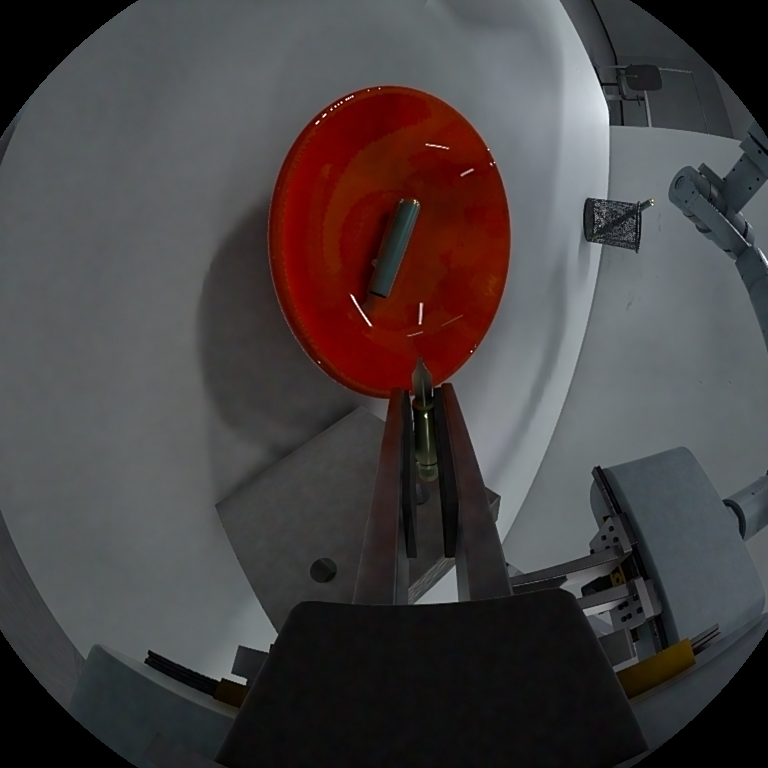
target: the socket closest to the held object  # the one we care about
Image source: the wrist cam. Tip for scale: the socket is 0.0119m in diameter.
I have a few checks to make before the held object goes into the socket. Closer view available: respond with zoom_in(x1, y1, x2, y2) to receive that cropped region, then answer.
zoom_in(350, 360, 500, 510)
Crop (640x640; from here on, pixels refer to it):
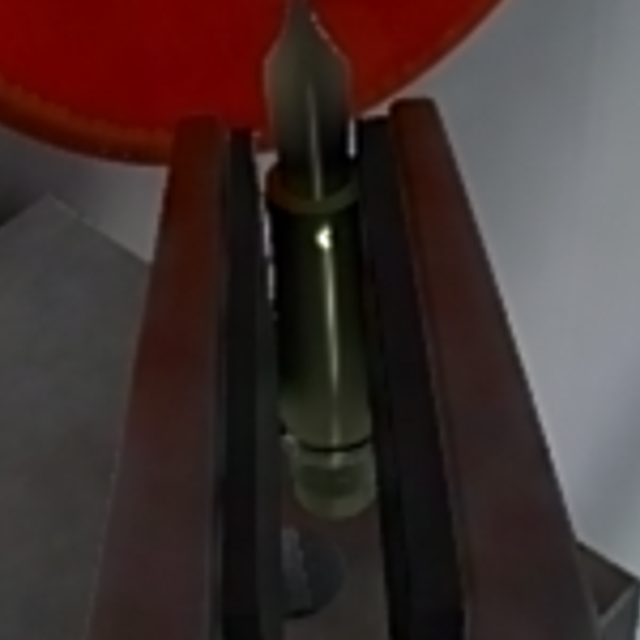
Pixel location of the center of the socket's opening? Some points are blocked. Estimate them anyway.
(289, 572)
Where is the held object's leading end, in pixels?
(336, 488)
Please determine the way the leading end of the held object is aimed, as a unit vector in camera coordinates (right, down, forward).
[0.14, 0.81, 0.57]
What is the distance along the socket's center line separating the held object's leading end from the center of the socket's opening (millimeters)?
8 mm
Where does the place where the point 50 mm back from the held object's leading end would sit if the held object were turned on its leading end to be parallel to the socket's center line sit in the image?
(263, 99)
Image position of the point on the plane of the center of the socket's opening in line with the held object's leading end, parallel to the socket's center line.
(343, 530)
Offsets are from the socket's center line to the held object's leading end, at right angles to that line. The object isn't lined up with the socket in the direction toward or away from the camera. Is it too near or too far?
Too far
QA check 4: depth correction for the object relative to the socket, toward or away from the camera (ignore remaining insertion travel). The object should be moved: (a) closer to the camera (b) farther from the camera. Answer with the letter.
a
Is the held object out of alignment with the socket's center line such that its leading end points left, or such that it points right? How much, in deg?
left, 4°
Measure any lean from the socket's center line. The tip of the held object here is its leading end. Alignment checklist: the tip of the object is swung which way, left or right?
left
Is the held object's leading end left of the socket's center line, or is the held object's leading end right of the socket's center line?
right
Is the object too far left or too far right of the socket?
right
